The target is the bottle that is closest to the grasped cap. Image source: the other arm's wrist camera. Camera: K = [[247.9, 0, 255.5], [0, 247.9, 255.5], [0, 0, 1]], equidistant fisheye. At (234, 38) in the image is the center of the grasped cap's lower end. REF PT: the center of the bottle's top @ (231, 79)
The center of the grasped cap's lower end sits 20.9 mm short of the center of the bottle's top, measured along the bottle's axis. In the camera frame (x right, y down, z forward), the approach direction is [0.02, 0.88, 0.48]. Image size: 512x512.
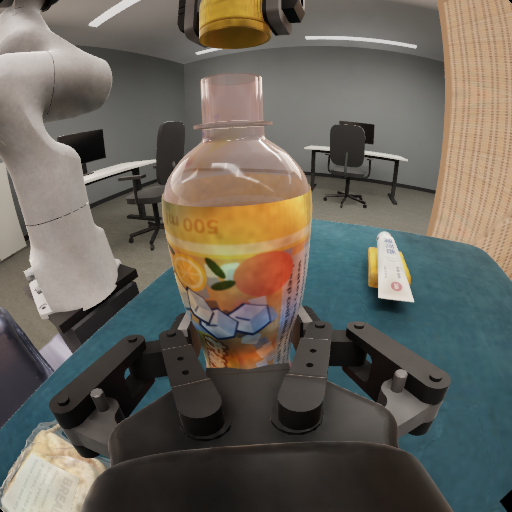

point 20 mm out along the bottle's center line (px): (230, 37)
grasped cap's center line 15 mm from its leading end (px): (234, 11)
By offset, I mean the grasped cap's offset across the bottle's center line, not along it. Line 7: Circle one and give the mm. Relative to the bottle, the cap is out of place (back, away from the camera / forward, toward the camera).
Back, away from the camera, 3.9 mm
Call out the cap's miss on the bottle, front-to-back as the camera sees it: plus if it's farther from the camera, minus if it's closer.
+3.9 mm
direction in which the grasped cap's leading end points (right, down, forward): [0.03, 0.87, 0.48]
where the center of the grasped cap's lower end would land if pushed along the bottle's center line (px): (235, 81)
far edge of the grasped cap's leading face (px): (234, 49)
